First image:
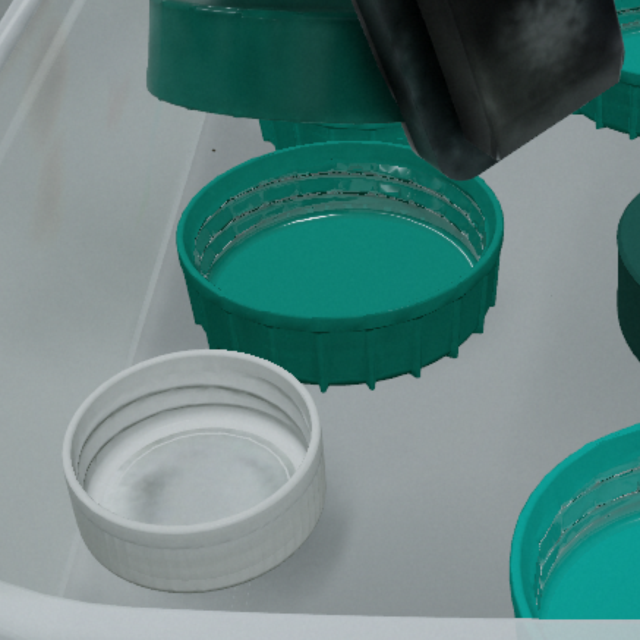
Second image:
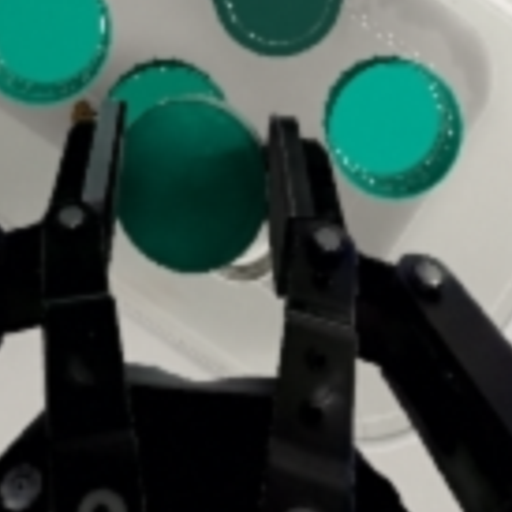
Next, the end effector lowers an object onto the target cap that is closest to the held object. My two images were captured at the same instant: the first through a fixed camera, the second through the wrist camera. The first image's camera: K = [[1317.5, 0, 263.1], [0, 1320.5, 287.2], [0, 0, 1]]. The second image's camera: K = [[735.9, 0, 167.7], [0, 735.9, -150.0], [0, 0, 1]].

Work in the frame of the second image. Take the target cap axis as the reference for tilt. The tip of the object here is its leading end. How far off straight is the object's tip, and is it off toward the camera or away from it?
15°, away from the camera
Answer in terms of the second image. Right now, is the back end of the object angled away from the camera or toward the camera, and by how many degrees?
Toward the camera, 15 degrees
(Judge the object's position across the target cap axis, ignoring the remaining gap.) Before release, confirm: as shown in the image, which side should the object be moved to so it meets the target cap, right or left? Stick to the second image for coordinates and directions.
Left
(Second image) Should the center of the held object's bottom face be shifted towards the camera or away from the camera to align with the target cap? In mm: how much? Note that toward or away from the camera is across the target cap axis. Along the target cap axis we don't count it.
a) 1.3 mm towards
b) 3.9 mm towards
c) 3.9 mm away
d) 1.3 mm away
b
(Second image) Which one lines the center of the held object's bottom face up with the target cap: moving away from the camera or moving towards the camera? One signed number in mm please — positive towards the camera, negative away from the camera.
3.9
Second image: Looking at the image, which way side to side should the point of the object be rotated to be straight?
Left
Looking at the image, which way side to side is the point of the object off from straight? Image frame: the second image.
Right
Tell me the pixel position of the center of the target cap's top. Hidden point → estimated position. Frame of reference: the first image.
(338, 219)
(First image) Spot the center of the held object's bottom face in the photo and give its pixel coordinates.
(335, 88)
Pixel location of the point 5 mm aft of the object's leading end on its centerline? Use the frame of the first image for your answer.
(336, 42)
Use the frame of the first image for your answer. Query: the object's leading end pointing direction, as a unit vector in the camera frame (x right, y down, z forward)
[-0.01, 0.95, 0.31]
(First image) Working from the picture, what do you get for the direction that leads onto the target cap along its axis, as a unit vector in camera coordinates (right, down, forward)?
[0.09, 0.81, 0.58]
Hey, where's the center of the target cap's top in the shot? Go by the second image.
(165, 133)
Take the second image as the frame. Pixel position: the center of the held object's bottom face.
(194, 177)
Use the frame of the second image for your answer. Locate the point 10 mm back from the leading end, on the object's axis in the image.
(188, 184)
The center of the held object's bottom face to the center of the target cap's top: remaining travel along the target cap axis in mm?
22.3 mm
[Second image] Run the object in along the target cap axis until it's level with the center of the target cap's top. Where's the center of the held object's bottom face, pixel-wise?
(189, 144)
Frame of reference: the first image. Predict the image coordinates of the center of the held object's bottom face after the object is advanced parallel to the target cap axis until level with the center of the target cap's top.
(346, 253)
